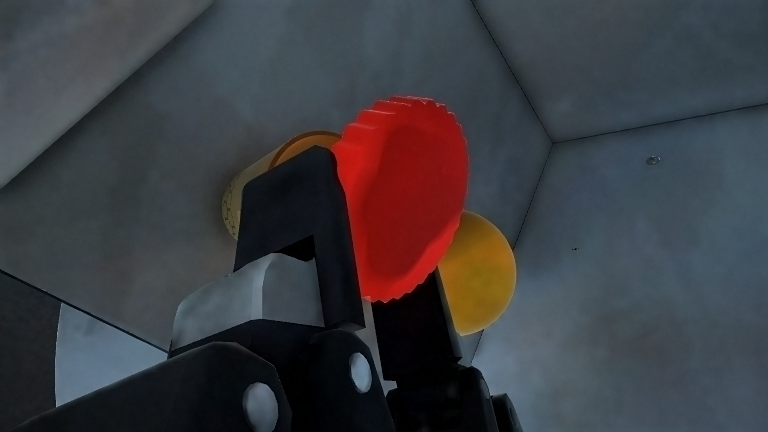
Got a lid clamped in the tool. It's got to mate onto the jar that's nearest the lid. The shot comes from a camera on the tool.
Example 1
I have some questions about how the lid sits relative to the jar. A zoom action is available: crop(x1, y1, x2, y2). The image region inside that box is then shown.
crop(210, 30, 540, 360)
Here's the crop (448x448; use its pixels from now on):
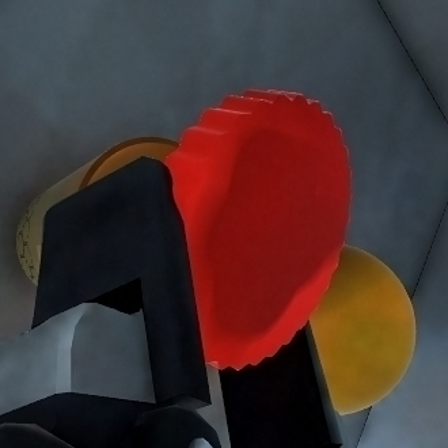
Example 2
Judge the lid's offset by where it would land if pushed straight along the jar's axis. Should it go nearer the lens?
No
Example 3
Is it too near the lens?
Yes
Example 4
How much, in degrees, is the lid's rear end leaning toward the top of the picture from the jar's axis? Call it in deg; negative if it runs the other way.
-19.1
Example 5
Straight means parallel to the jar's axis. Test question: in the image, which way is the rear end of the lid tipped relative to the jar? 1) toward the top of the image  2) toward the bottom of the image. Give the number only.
2
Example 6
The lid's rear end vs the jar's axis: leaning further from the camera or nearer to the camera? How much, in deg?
Further, 7.9°
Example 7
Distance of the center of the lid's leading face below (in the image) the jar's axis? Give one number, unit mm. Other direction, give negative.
1.6
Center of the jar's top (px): (163, 231)
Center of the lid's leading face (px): (246, 229)
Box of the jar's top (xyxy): [72, 137, 236, 325]
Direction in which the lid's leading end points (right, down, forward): [-0.74, -0.27, 0.62]
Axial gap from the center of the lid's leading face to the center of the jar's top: 32.5 mm
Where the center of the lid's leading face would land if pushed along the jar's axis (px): (155, 238)
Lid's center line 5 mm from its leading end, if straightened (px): (264, 227)
